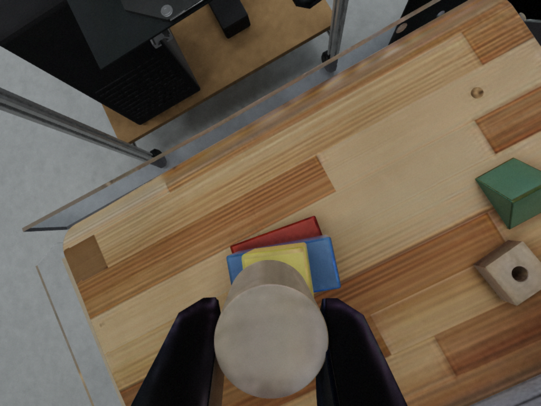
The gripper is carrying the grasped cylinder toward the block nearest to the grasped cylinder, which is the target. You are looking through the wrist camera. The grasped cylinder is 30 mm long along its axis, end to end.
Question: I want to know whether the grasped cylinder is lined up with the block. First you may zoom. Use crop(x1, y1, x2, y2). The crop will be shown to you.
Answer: crop(210, 200, 370, 360)
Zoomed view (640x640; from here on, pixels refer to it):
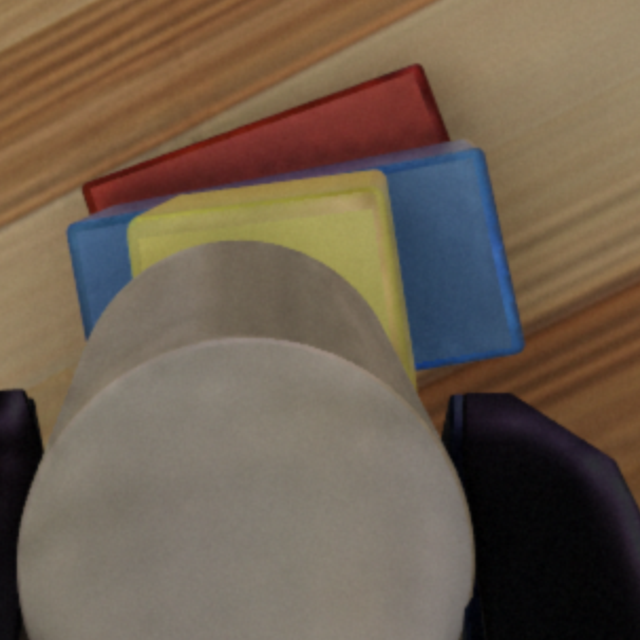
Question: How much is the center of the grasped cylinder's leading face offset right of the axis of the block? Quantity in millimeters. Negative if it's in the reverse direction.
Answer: 1
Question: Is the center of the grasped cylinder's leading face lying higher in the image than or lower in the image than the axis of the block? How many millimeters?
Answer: 0 mm
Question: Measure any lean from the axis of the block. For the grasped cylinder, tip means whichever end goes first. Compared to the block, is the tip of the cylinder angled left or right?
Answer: Left.
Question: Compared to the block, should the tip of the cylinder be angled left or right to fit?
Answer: Right.
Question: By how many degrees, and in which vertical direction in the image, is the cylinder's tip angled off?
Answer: 4° up
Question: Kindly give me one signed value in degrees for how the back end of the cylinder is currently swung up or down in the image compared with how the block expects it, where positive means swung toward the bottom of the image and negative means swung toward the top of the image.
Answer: +4°
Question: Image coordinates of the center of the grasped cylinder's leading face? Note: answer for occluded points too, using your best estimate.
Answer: (238, 400)
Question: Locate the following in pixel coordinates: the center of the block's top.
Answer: (268, 332)
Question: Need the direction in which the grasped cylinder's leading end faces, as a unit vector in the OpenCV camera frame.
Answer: [-0.02, -0.01, 1.00]
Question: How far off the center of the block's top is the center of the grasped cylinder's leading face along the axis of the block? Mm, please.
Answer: Hard to tell when looking along the axis: roughly 22 to 36 mm. A side view would settle it.
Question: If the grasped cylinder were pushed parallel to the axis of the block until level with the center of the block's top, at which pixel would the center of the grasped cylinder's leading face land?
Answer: (273, 329)
